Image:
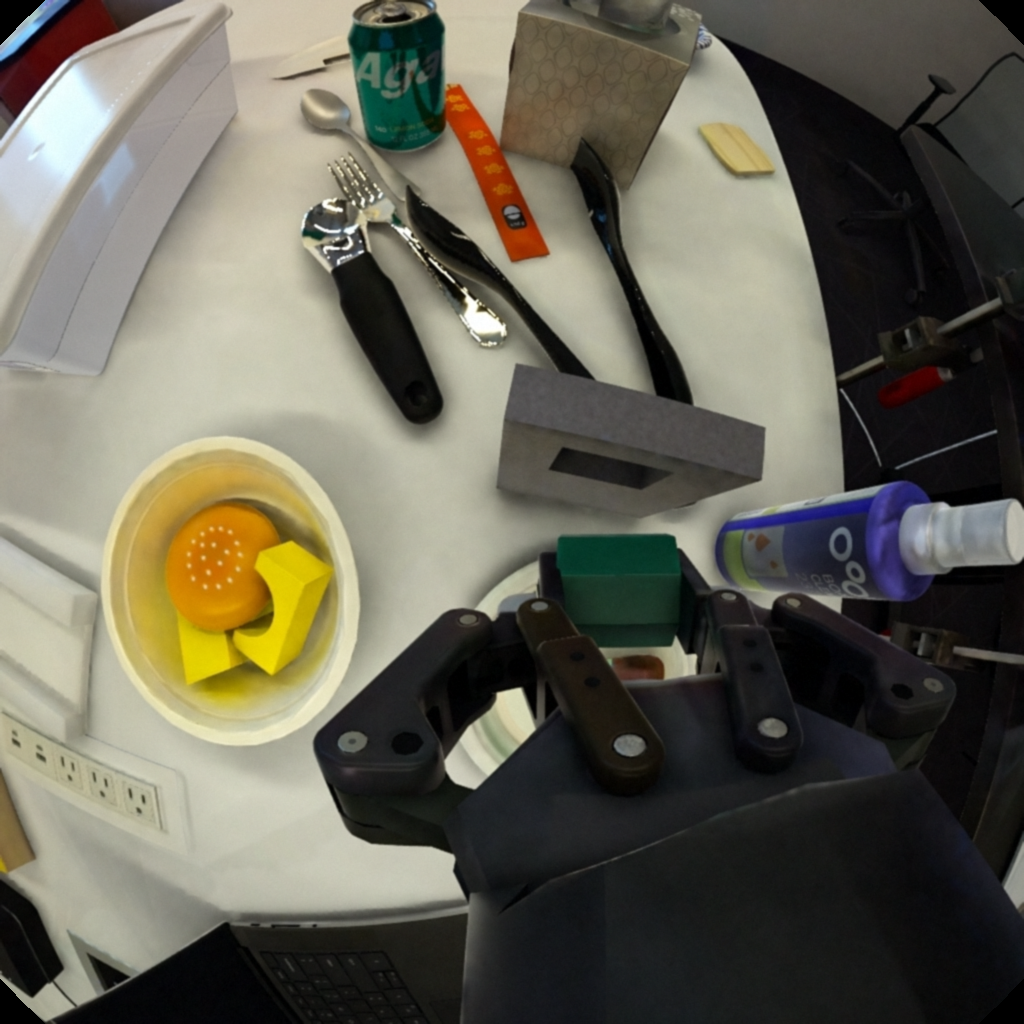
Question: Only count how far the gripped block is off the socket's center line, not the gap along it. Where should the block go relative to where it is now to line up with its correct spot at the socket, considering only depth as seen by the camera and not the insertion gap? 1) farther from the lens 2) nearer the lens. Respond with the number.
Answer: 1
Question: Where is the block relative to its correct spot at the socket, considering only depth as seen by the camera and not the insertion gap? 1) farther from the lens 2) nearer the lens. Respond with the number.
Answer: 2
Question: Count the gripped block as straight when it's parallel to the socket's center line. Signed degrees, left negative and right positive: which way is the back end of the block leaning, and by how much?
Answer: +10°
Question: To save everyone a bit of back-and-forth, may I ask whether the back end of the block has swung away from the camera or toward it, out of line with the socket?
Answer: Away
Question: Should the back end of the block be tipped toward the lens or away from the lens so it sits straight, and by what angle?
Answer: Toward the lens, 9°
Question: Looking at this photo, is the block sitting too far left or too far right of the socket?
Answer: It's sitting too far right.
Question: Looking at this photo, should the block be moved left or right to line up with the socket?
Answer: It should be moved left.
